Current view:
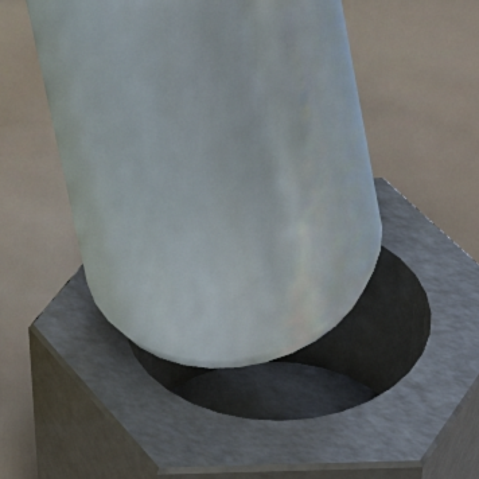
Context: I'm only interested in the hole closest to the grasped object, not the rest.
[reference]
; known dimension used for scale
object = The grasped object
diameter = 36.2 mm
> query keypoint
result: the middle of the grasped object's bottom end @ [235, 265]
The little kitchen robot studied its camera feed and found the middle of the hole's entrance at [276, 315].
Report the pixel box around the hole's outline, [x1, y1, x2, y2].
[125, 218, 430, 420]

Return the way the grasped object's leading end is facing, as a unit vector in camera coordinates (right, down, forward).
[0.25, 0.61, 0.75]

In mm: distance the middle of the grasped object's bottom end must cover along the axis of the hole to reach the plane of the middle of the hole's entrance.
5.2 mm

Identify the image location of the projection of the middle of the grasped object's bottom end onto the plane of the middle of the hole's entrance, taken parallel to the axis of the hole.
[235, 297]

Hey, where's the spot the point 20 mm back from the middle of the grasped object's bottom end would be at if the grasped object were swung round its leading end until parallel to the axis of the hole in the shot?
[237, 136]

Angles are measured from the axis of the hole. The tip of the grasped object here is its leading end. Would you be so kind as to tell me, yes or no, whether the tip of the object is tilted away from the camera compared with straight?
Yes

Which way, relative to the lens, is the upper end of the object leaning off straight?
Toward the lens

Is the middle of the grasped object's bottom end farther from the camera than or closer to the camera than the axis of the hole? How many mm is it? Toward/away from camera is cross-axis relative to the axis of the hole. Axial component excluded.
3.3 mm farther

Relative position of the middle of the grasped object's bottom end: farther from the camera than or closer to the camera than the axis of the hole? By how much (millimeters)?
3.3 mm farther

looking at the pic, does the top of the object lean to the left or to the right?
left

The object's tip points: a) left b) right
b

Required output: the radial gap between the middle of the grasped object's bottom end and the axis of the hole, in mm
6.1
